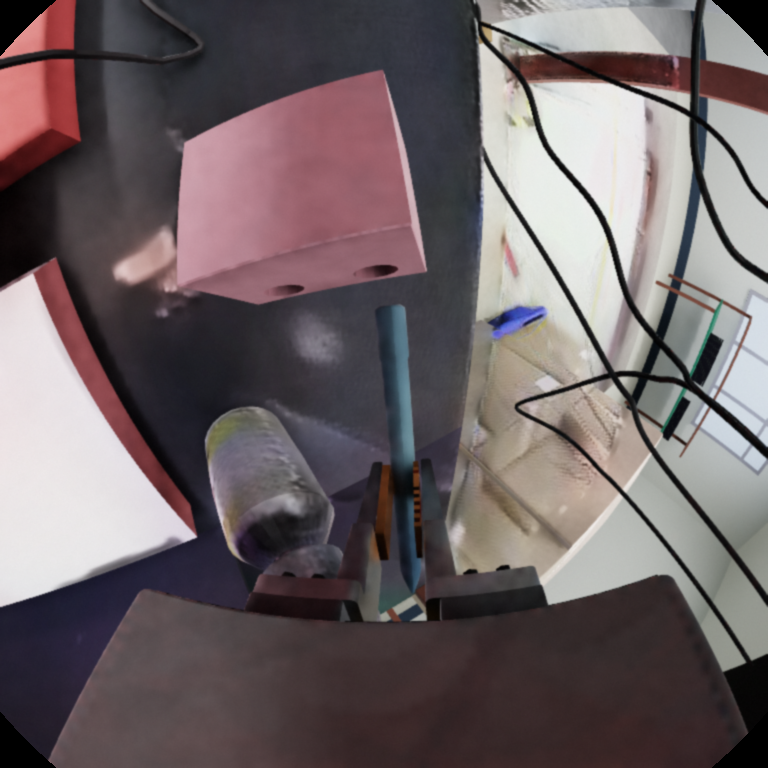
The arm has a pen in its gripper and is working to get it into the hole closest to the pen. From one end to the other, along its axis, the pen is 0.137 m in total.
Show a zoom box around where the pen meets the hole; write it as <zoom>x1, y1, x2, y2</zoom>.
<zoom>310, 240, 480, 410</zoom>
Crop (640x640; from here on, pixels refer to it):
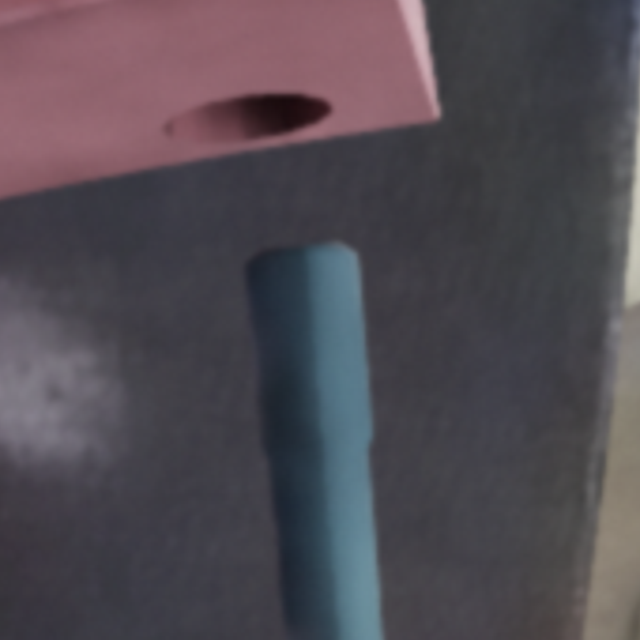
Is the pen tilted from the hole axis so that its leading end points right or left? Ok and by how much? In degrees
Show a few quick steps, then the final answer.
Leading end at [299, 245]
30 mm back along its center line: [325, 548]
If it were straight, that would be at [338, 553]
The difference has a component of 11.8 px left
At about 10.2 px/mm, that's 11.8 / 10.2 = 1.2 mm
Its tail end leans asin(1.2 / 30) = 2° that way, so its leading end points right
Final answer: Right, 2 deg
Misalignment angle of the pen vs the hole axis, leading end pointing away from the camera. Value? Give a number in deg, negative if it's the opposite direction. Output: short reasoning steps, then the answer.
If it were straight, the pen would be seen about 81° from end-on
It's seen about 90° from end-on
Its tail end leans 90 - 81 = 9° farther from the camera, so its leading end points closer to the camera
Final answer: -9
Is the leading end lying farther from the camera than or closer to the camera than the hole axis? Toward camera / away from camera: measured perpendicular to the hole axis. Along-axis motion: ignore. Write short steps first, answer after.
Leading end at [299, 245], hole at [247, 119]
Gap along the axis ≈ 10.8 mm
Pushed straight in, it lands at [285, 138]
Its miss has a component of 24.0 px farther from the camera
Scale that way ≈ 2.65 px/mm
Offset = 24.0 / 2.65 = 9.1 mm
Final answer: Farther
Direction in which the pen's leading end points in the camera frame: [-0.09, -0.97, -0.21]
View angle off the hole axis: 75 deg
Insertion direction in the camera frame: [-0.13, -0.99, -0.06]
